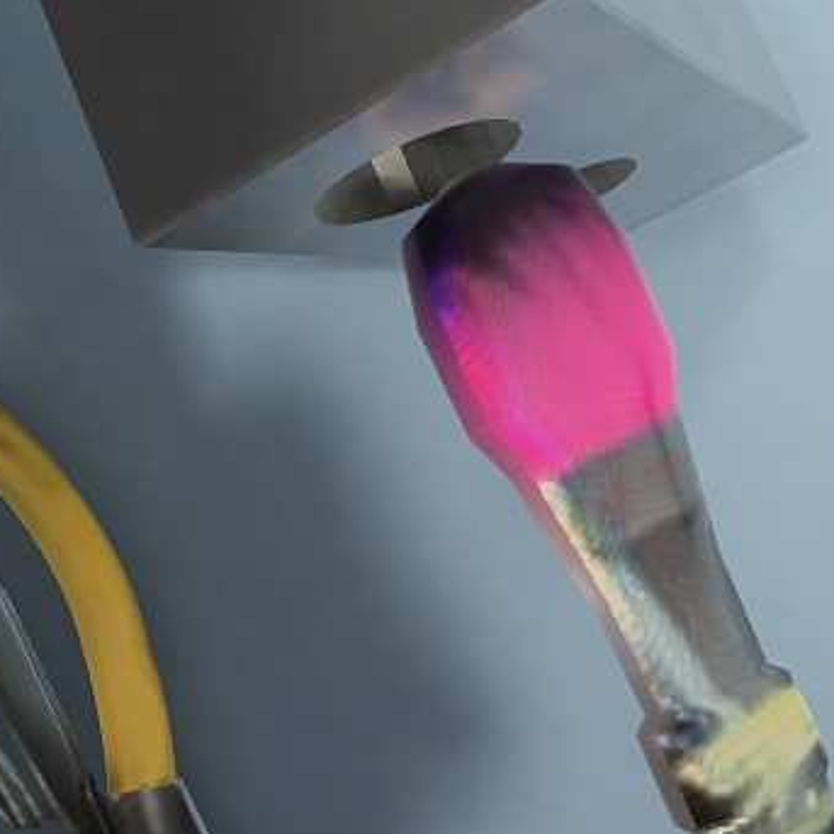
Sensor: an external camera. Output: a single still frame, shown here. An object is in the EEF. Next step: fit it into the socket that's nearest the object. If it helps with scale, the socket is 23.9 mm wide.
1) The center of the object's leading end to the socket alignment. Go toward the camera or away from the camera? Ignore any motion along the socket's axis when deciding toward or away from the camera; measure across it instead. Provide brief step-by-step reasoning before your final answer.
Leading end at (475, 181), socket at (419, 174)
Gap along the axis ≈ 4.4 mm
Pushed straight in, it lands at (458, 143)
Its miss has a component of 13.5 px toward the camera
Scale that way ≈ 2.73 px/mm
Offset = 13.5 / 2.73 = 4.9 mm
Answer: away
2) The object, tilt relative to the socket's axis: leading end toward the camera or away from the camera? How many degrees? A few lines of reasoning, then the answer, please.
If it were straight, the object would be seen about 75° from end-on
It's seen about 73° from end-on
Its back end leans 75 - 73 = 2° toward the camera, so its leading end points away from the camera
Answer: away, 2 deg
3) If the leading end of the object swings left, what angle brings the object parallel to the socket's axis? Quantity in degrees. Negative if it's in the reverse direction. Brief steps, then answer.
Leading end at (475, 181)
50 mm back along its center line: (684, 640)
If it were straight, that would be at (678, 640)
The difference has a component of 5.6 px right
At about 10.43 px/mm, that's 5.6 / 10.43 = 0.5 mm
Its back end leans asin(0.5 / 50) = 1° that way, so its leading end points left
Answer: -1
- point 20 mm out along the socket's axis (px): (492, 343)
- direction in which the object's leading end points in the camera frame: [-0.40, -0.89, 0.20]
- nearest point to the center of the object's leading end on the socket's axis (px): (435, 211)
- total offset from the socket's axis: 7.1 mm
